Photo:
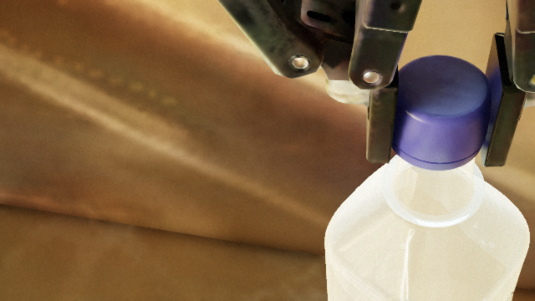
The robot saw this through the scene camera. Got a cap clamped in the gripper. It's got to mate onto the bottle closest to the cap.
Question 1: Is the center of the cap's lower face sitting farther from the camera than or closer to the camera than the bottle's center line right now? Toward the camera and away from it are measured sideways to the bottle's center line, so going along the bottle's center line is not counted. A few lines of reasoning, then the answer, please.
Bottom at (434, 135), bottle at (437, 148)
Gap along the axis ≈ 2.6 mm
Pushed straight on, it lands at (433, 141)
Its miss has a component of 6.6 px farther from the camera
Scale that way ≈ 2.46 px/mm
Offset = 6.6 / 2.46 = 2.7 mm
Answer: Farther
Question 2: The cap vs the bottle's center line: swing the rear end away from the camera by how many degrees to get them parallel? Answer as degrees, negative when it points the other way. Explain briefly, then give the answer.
If it were straight, the cap would be seen about 41° from end-on
It's seen about 41° from end-on
Its rear end leans 41 - 41 = 0°
Answer: 0
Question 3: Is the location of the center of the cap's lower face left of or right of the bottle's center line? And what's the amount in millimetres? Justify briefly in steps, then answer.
Bottom at (434, 135), bottle at (437, 148)
Gap along the axis ≈ 2.6 mm
Pushed straight on, it lands at (433, 141)
Its miss has a component of 4.4 px left
Scale that way ≈ 3.3 px/mm
Offset = 4.4 / 3.3 = 1.3 mm
Answer: 1.3 mm left
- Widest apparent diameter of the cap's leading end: 97 px
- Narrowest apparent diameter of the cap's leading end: 71 px
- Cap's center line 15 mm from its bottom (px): (439, 102)
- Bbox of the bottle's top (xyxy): [400, 120, 475, 177]
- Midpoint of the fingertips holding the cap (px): (433, 141)
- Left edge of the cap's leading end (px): (387, 129)
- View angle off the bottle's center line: 40°
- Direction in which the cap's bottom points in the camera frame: [0.07, 0.64, 0.77]
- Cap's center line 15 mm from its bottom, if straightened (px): (438, 102)
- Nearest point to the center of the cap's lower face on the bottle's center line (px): (438, 142)
